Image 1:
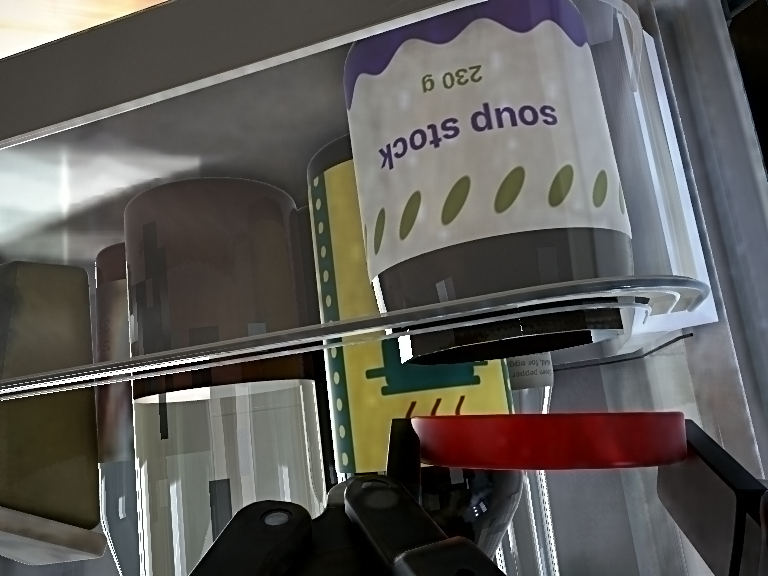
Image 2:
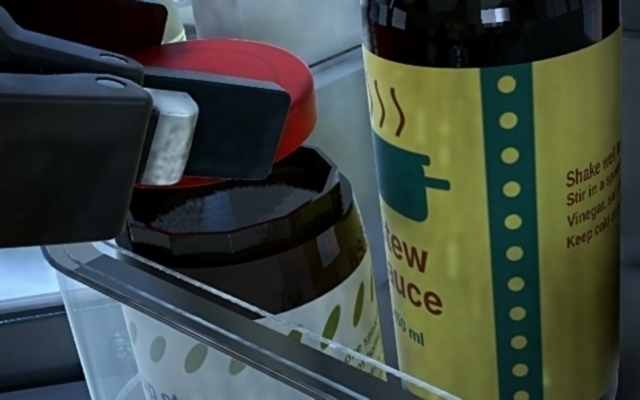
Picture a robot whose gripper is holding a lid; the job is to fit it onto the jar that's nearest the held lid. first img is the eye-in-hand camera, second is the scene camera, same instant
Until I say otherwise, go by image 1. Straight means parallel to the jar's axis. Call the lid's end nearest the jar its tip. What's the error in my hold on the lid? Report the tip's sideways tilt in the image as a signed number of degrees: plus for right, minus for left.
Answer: 5°
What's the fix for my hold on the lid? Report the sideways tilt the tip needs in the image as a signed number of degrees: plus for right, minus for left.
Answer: -5°
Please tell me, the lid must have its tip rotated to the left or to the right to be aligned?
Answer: To the left.
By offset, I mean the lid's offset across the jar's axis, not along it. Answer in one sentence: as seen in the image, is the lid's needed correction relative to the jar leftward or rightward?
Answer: Its needed correction is leftward.
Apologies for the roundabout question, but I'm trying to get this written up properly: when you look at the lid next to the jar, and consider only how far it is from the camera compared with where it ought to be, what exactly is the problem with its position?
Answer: It's too close to the camera
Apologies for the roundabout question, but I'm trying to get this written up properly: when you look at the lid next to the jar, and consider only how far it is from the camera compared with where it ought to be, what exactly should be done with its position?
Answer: Move it farther from the camera
